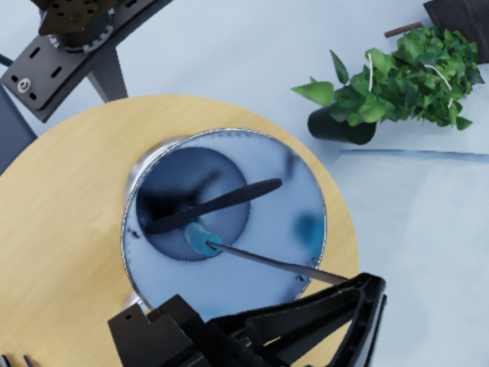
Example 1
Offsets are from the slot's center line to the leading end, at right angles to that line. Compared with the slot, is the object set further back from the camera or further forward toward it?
Further forward
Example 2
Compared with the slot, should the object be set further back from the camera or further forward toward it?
Further back
